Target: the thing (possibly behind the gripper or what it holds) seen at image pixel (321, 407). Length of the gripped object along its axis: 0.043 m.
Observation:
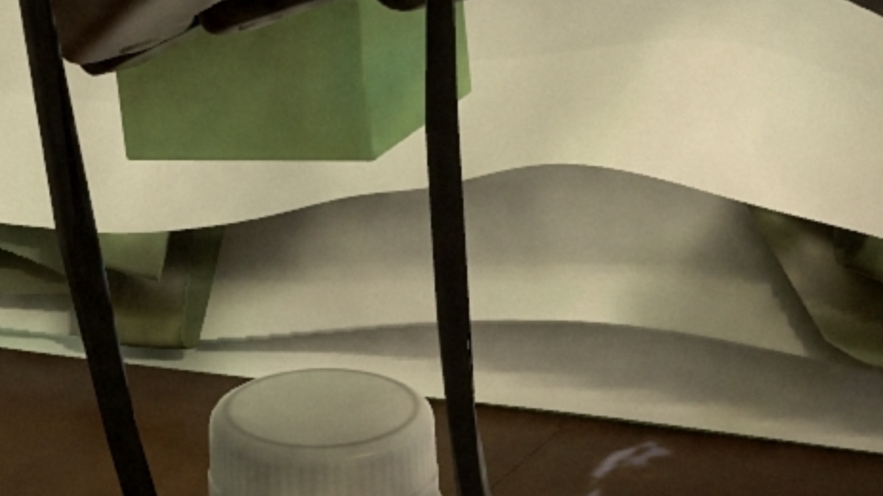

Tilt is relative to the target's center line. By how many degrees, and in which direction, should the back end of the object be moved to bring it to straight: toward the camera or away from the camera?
6°, toward the camera

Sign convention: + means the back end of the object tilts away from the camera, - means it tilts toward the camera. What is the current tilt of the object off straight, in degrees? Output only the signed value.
+6

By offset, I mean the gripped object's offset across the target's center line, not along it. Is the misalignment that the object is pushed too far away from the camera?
No

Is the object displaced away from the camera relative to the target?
No

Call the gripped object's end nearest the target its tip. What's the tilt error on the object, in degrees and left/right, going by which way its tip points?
4° right

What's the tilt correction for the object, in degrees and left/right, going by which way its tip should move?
4° left

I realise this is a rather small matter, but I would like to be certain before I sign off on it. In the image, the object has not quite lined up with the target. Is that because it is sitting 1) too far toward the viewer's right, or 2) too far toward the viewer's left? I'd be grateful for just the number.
2
